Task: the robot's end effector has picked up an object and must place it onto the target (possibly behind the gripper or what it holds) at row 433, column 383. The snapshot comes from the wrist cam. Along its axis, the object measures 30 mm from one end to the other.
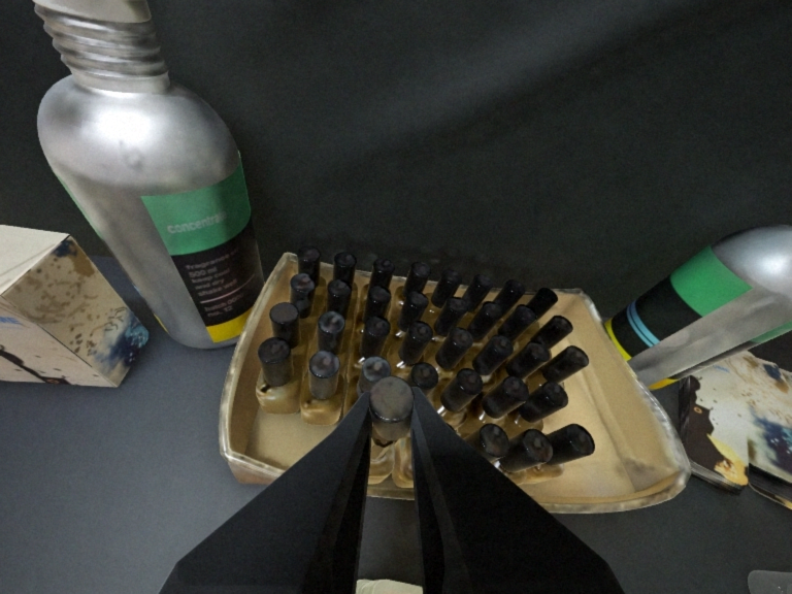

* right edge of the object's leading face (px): (411, 420)
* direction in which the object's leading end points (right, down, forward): [0.00, 0.60, 0.80]
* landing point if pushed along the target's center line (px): (383, 433)
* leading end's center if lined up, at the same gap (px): (391, 420)

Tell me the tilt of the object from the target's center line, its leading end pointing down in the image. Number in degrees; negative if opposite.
-4

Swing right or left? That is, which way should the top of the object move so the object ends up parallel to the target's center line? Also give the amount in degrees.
12° right

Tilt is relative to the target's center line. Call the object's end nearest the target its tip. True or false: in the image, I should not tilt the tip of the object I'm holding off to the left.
False
